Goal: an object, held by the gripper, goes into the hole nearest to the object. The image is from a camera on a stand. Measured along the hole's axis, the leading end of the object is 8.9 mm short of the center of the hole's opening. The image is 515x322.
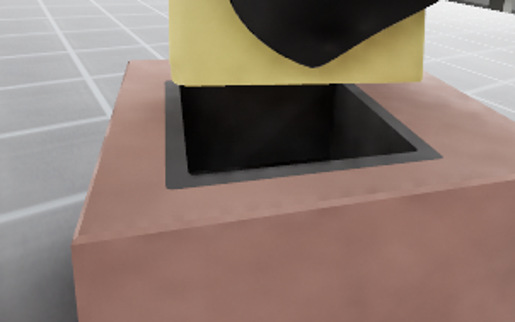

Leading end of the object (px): (287, 70)
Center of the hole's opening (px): (283, 113)
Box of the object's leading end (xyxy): [164, 60, 424, 87]
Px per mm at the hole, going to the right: 5.5
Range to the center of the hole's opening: 7.7 cm
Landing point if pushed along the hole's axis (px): (284, 117)
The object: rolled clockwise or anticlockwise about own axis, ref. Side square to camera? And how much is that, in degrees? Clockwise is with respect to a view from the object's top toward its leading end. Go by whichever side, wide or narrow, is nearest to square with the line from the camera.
7° anticlockwise
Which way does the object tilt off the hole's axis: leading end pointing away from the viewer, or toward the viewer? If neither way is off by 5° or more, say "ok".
Toward
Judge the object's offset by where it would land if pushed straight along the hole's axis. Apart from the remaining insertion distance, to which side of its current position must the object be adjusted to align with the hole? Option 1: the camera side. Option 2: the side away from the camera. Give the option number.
2
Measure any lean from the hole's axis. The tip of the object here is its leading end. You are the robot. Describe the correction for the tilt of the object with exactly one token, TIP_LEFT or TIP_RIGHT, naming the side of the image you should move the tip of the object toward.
TIP_LEFT
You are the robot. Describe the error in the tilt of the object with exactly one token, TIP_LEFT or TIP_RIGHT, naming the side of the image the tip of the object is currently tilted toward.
TIP_RIGHT
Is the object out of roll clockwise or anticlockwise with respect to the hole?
Clockwise
